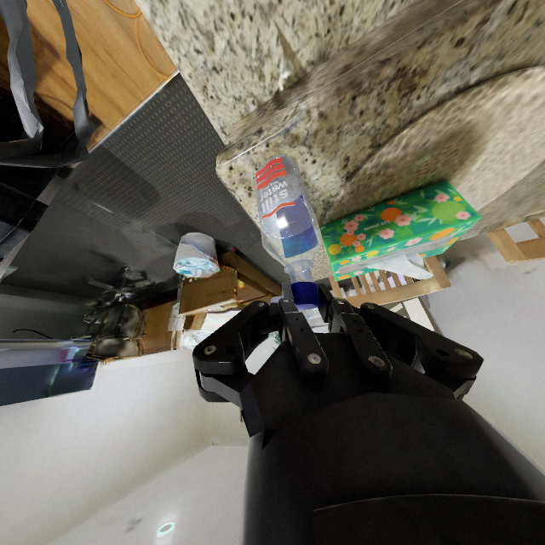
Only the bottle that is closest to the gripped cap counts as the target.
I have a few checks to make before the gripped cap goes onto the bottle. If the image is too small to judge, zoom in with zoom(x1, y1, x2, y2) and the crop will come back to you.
zoom(250, 240, 350, 340)
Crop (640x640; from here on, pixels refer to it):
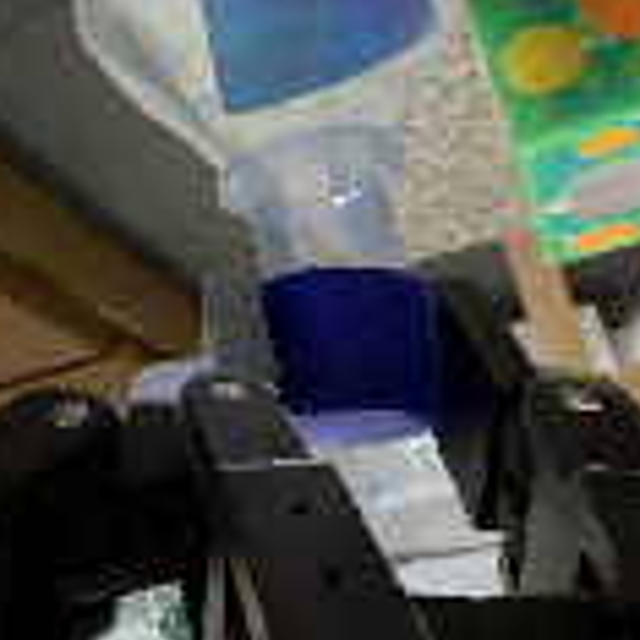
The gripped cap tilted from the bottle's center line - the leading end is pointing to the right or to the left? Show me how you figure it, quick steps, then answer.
Leading end at (337, 300)
20 mm back along its center line: (345, 426)
If it were straight, that would be at (367, 424)
The difference has a component of 21.6 px to the left
At about 6.78 px/mm, that's 21.6 / 6.78 = 3.2 mm
Its back end leans asin(3.2 / 20) = 9° that way, so its leading end points to the right
=> Right
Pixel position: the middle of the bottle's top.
(337, 279)
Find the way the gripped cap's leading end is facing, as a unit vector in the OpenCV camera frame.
[0.02, -0.90, 0.43]
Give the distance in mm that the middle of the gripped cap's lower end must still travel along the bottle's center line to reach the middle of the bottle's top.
4.5 mm
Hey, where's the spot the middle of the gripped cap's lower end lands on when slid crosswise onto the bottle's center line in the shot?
(343, 305)
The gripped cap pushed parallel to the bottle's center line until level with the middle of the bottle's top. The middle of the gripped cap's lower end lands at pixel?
(331, 274)
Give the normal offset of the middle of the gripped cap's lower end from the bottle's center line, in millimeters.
3.0 mm
